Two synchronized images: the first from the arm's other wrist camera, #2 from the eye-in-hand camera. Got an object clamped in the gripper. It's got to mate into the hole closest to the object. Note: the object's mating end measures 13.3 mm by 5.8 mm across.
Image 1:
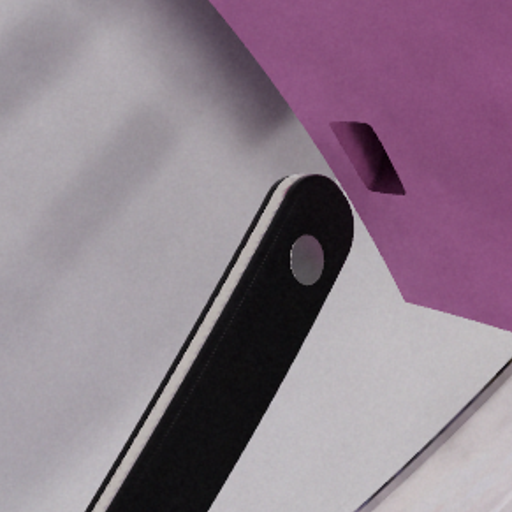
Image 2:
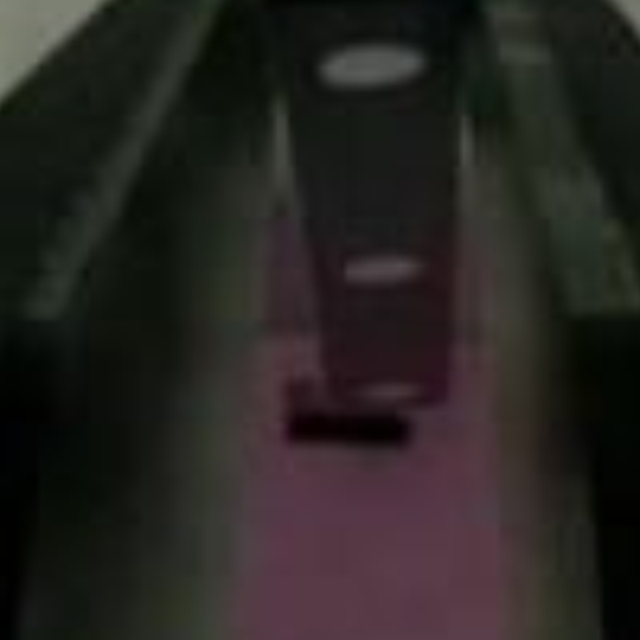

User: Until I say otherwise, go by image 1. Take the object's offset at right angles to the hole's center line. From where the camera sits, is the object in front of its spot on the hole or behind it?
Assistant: in front

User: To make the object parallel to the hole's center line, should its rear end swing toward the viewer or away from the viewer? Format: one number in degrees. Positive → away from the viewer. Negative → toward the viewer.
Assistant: 0

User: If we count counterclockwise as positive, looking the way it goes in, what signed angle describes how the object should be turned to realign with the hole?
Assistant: -7°

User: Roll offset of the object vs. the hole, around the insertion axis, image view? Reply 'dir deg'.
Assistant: ccw 7
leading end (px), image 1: (328, 186)
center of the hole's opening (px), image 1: (369, 159)
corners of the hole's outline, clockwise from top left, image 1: (326, 121), (370, 122), (408, 196), (367, 191)
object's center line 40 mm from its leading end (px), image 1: (187, 442)
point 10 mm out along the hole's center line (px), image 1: (344, 209)
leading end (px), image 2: (388, 392)
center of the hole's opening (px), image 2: (345, 412)
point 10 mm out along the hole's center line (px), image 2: (343, 393)
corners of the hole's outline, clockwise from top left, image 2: (280, 378), (413, 383), (411, 446), (277, 441)
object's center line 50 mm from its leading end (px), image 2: (382, 264)
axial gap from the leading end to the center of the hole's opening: 10 mm
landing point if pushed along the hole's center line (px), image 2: (388, 411)
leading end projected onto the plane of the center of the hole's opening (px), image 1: (353, 135)
